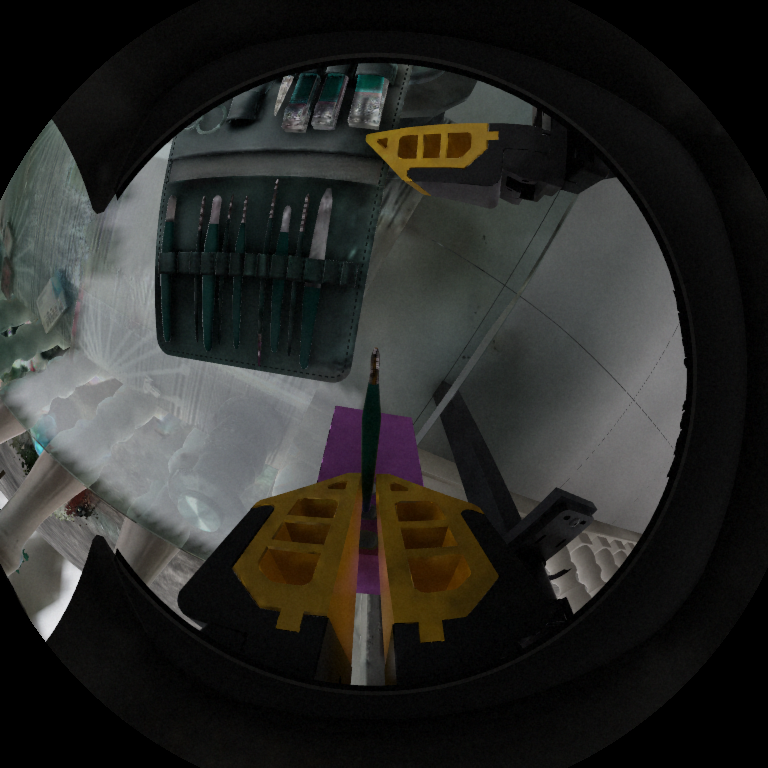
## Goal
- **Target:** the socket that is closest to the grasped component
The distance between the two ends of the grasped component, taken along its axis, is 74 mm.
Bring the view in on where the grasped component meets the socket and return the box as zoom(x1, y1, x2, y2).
zoom(310, 440, 410, 540)
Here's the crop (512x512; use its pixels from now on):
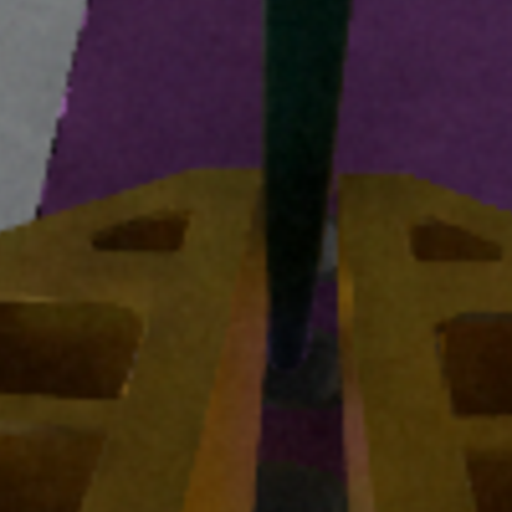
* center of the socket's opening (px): (285, 364)
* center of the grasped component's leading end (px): (286, 365)
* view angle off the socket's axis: 40°
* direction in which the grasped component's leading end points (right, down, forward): [-0.08, 0.78, 0.63]
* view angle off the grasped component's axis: 26°
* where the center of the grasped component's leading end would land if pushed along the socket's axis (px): (282, 382)

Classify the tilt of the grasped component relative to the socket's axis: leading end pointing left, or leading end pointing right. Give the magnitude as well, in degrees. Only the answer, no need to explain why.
right, 4°

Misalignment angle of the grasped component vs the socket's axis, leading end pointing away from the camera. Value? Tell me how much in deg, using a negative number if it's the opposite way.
+14

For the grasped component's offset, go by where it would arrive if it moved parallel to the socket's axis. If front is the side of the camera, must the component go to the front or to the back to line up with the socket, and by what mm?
To the back, 1.9 mm.
